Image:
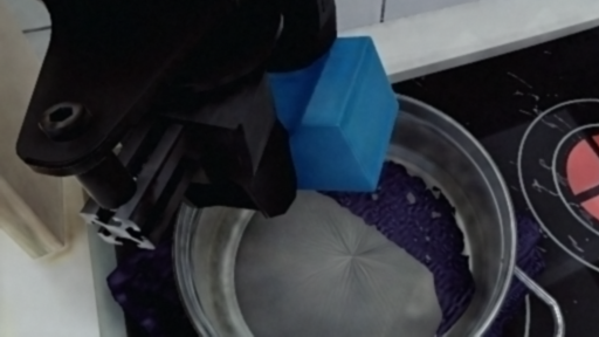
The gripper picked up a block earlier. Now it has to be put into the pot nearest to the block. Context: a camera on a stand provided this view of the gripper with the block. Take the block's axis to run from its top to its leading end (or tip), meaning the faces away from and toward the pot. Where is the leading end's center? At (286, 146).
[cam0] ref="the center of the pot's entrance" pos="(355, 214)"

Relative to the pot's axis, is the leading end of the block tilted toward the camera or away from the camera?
Toward
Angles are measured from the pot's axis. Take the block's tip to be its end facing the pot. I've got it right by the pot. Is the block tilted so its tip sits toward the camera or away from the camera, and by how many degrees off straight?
Tip toward the camera, 6°
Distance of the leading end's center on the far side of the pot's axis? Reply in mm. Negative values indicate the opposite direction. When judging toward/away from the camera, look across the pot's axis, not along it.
14.8
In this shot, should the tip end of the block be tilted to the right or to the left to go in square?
It should be tilted to the left.
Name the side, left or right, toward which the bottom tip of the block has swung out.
right
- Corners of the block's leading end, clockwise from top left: (214, 108), (400, 105), (375, 192), (169, 187)
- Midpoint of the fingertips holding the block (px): (279, 145)
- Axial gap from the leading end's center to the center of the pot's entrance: 15.2 mm
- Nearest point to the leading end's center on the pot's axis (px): (357, 187)
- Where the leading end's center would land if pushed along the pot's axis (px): (288, 174)
